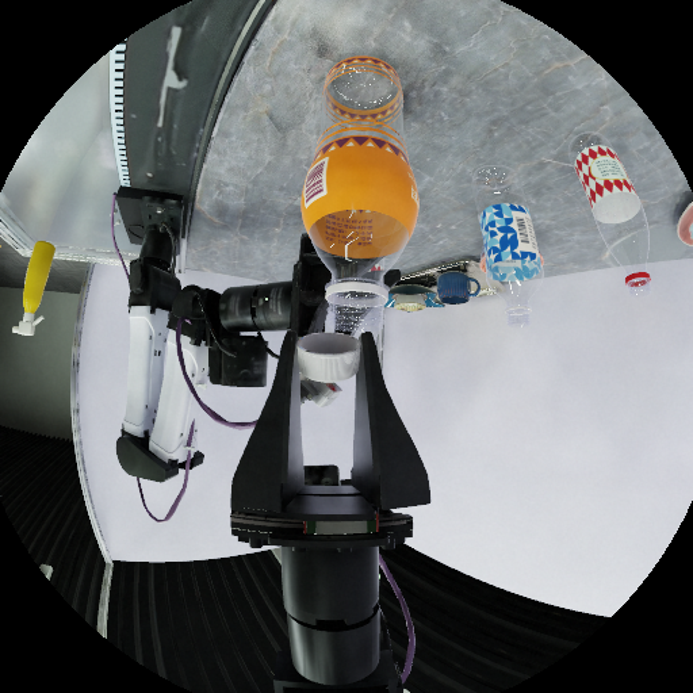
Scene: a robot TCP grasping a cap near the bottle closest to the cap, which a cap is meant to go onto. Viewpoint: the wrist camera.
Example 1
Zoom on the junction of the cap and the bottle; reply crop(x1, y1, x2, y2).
crop(250, 220, 410, 380)
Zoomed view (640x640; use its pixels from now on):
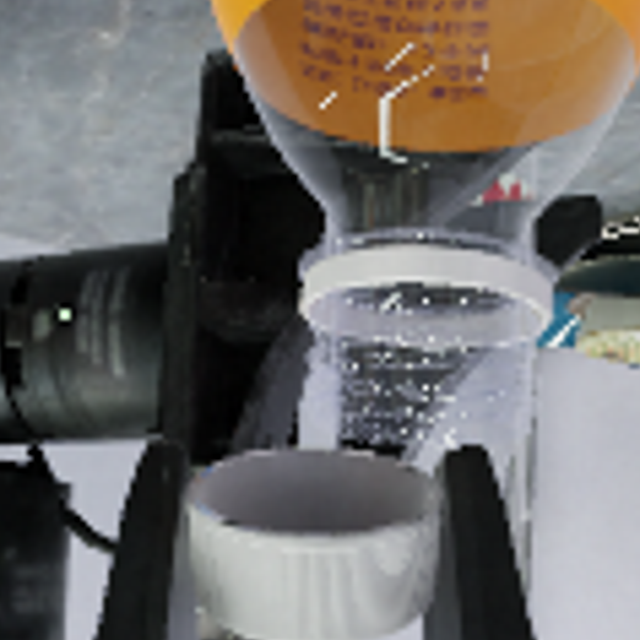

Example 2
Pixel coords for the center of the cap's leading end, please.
(315, 487)

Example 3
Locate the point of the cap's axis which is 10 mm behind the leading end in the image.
(314, 564)

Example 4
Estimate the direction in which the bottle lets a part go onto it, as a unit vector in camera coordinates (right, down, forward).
[0.05, -0.99, 0.09]

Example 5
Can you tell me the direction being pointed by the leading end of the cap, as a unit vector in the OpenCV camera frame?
[0.04, -0.93, -0.37]

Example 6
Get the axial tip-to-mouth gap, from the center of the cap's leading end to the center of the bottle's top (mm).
7.0 mm

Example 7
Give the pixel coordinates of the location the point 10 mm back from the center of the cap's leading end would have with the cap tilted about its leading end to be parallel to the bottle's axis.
(310, 572)

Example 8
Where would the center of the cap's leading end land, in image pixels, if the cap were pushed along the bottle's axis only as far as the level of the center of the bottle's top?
(318, 428)

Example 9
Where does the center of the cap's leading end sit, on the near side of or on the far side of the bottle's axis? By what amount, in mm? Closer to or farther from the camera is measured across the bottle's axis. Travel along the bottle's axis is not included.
Unclear from this view: probably between 1.0 mm to the near side and 15.0 mm to the far side. I'd look again from closer, or from another side.

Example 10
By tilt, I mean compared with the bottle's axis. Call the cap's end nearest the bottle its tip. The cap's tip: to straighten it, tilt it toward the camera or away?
Away, by 27°.
